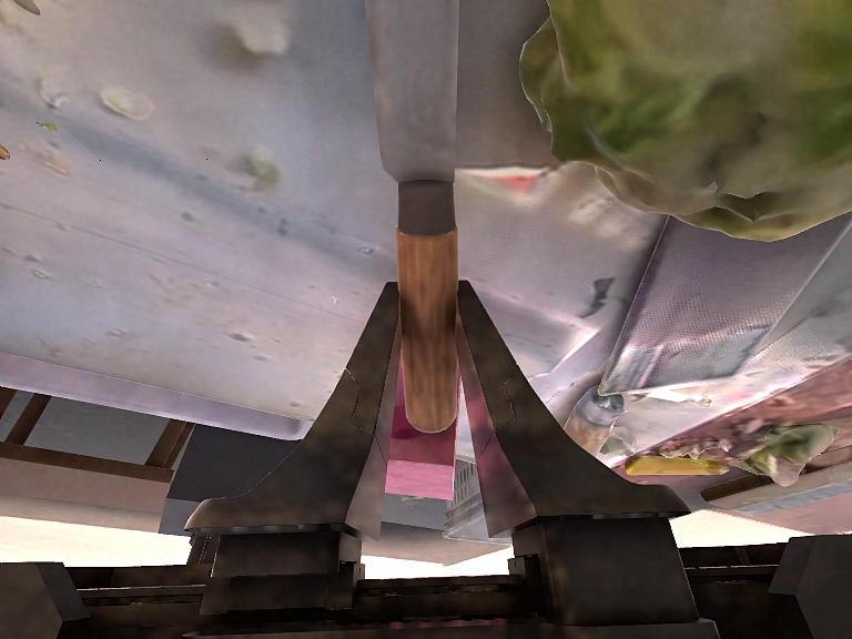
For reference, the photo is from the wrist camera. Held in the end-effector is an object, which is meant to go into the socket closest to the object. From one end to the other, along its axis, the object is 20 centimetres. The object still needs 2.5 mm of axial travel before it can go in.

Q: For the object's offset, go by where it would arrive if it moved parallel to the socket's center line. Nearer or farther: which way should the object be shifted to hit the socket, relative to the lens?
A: Farther
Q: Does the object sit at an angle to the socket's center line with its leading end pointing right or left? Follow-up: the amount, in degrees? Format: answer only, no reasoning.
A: Left, 1°
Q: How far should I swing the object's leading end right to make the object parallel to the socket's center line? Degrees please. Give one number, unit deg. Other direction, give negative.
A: +1
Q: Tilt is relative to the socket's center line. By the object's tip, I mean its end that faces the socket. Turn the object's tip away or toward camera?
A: away
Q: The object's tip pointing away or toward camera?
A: toward
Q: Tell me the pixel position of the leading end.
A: [431, 420]
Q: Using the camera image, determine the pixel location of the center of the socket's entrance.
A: [404, 421]
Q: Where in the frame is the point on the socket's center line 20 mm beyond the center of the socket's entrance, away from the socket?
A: [400, 397]
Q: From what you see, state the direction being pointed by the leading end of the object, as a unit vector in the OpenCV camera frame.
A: [0.02, 0.72, 0.70]
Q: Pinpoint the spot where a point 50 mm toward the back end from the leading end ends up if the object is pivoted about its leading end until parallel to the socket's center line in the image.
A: [427, 347]
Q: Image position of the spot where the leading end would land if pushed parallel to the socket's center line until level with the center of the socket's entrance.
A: [431, 423]
